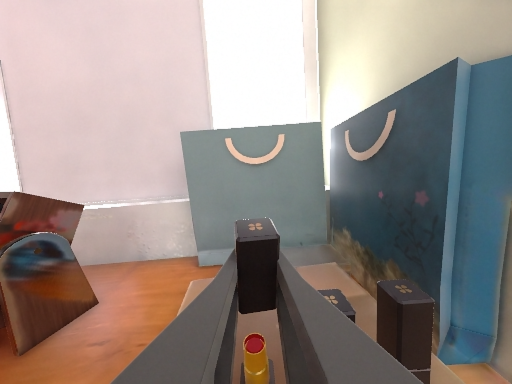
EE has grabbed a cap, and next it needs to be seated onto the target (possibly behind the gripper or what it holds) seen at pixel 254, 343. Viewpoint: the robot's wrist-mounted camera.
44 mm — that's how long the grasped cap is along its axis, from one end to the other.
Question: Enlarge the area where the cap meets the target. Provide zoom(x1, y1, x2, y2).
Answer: zoom(160, 194, 350, 384)
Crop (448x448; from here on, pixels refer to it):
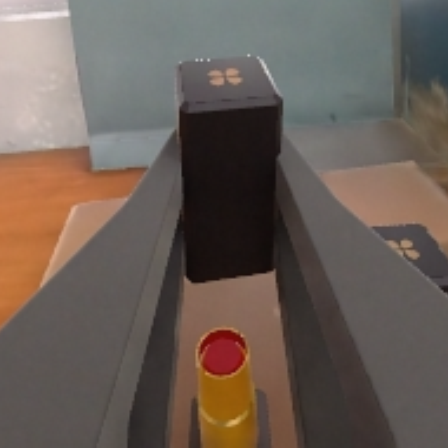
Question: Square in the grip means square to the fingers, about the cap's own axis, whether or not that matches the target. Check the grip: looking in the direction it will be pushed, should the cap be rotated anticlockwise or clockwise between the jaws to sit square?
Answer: It should be rotated clockwise between the jaws.
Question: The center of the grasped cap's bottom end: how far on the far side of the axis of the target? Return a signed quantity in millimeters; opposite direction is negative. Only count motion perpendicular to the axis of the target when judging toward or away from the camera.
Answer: 1.6
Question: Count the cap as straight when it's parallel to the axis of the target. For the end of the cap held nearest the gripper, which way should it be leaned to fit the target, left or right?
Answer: left
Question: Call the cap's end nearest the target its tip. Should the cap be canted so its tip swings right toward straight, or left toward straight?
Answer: Right
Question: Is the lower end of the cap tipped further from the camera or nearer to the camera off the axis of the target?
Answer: Further
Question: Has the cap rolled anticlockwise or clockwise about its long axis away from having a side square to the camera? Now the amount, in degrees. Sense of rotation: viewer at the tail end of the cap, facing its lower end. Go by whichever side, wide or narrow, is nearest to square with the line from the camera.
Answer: Anticlockwise, 8°
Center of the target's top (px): (222, 351)
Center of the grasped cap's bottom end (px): (226, 238)
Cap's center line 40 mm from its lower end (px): (225, 93)
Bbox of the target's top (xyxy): [195, 327, 249, 378]
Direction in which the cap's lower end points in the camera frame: [0.01, 0.95, 0.30]
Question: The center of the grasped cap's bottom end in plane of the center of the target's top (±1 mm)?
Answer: No
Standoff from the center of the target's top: 28.6 mm
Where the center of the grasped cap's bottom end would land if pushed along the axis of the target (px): (234, 343)
